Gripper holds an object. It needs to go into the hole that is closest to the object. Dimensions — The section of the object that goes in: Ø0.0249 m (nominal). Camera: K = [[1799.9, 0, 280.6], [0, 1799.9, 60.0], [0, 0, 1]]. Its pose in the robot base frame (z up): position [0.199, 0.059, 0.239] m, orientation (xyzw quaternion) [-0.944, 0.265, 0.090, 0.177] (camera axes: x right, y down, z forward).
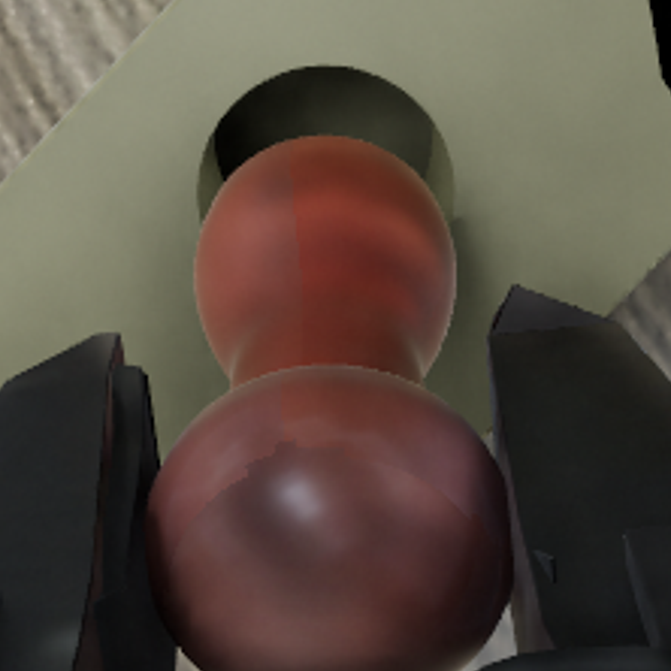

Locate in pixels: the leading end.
(324, 241)

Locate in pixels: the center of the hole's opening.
(326, 193)

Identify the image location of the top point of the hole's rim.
(326, 65)

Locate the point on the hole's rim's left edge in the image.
(197, 192)

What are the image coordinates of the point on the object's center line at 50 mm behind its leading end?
(330, 568)

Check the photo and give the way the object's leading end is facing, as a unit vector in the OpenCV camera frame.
[0.01, -0.38, 0.92]

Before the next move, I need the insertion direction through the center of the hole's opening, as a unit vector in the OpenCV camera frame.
[0.01, -0.12, 0.99]

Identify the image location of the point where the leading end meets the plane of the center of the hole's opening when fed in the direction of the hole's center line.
(323, 228)

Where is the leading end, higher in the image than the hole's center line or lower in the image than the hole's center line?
lower

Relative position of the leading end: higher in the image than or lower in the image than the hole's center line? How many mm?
lower, 4 mm

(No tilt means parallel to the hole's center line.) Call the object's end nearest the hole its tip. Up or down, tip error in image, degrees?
Up 16°

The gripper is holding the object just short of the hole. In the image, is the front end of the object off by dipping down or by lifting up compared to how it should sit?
up

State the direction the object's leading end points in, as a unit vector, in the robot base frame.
[0.14, 0.65, -0.74]

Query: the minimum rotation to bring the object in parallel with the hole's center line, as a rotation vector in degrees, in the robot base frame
[-13, 7, 4]

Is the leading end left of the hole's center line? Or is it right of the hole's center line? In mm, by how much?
0 mm

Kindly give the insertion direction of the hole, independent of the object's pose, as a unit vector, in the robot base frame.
[0.00, 0.47, -0.88]

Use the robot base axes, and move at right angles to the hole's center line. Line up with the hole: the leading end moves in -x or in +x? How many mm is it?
+x, 2 mm

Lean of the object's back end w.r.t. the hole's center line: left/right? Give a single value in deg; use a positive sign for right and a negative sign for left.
0

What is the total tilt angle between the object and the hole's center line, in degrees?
16°
